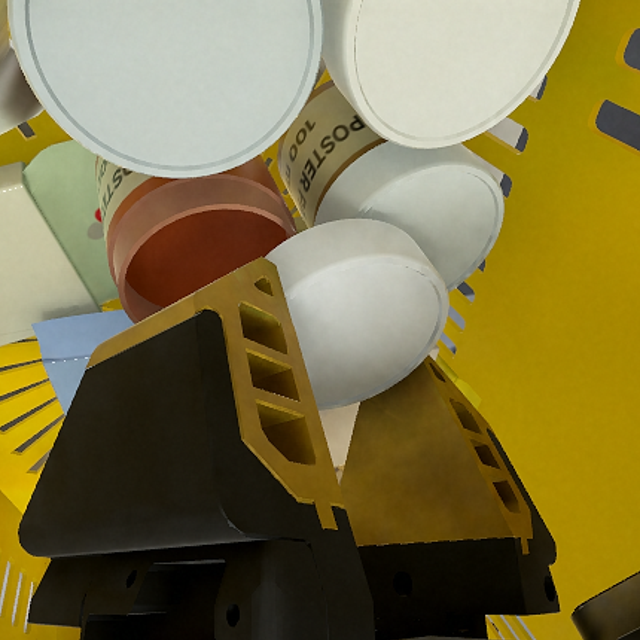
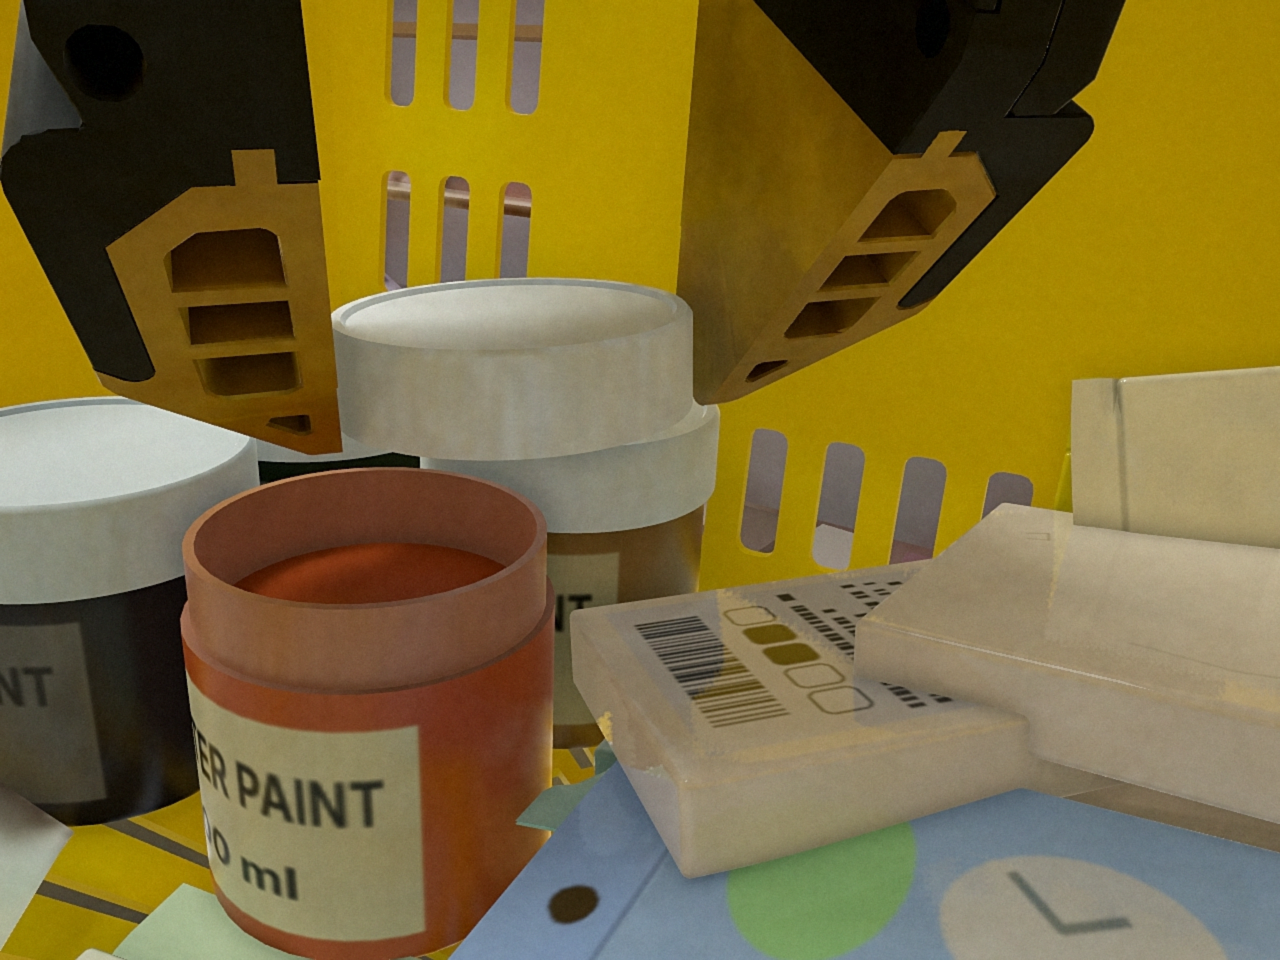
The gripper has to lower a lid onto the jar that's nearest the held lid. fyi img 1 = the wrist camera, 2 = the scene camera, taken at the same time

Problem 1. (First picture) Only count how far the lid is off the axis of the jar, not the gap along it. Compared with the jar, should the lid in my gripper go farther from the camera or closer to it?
It should go closer to the camera.
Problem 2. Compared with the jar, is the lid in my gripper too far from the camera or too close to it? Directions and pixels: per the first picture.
It's too far from the camera.
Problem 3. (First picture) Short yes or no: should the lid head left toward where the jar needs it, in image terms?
Yes
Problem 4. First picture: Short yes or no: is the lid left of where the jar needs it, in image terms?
No
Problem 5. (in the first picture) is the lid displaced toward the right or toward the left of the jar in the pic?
toward the right
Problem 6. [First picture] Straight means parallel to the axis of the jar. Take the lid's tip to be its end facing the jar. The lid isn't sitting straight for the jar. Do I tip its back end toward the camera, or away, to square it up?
Away
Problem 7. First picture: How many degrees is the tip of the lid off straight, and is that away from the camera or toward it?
3°, away from the camera
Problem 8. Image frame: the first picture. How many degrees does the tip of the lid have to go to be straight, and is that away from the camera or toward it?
3°, toward the camera
